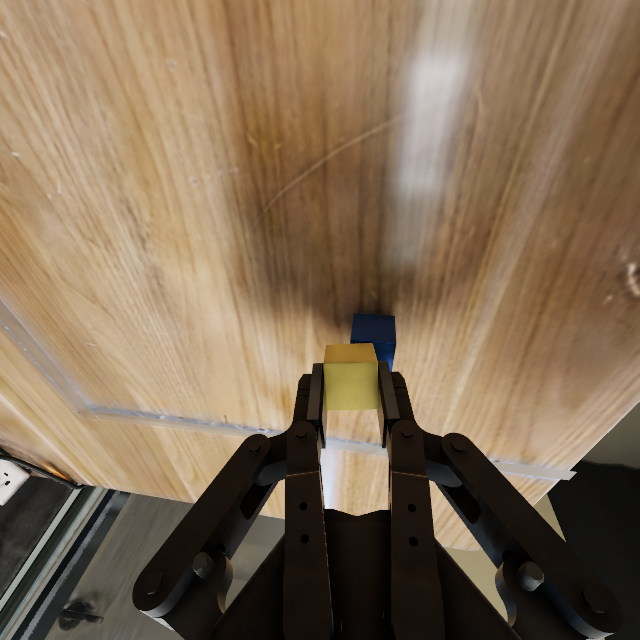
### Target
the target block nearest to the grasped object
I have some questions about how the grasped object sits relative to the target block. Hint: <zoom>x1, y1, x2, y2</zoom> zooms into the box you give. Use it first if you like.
<zoom>280, 300, 440, 460</zoom>
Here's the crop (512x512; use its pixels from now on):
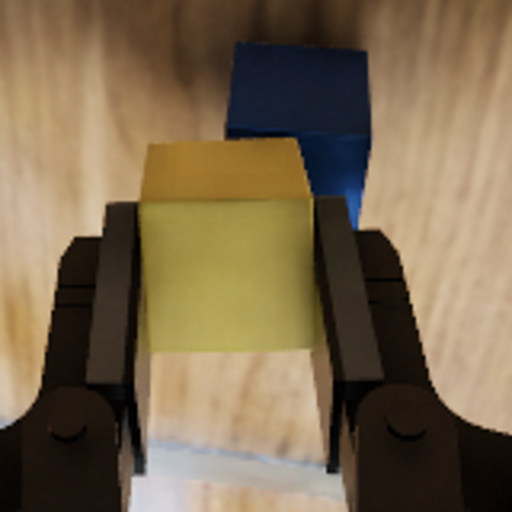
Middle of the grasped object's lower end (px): [224, 208]
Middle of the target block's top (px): [293, 184]
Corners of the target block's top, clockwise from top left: [224, 126], [374, 138], [357, 239], [219, 226]
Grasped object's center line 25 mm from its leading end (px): [227, 275]
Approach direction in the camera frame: [0.15, -0.62, 0.77]
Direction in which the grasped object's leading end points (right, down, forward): [0.07, -0.27, 0.96]
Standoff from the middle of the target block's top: 6.7 mm
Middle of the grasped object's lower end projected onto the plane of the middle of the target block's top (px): [226, 181]
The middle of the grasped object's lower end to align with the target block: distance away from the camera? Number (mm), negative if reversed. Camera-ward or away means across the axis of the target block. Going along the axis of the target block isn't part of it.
-0.6
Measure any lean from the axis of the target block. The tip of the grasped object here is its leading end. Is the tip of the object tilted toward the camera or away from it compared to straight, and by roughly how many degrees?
Away from the camera, 22.7°
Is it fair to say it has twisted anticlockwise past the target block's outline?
Yes
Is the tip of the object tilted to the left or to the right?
The tip is tilted to the left.
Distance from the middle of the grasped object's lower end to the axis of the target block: 11.9 mm
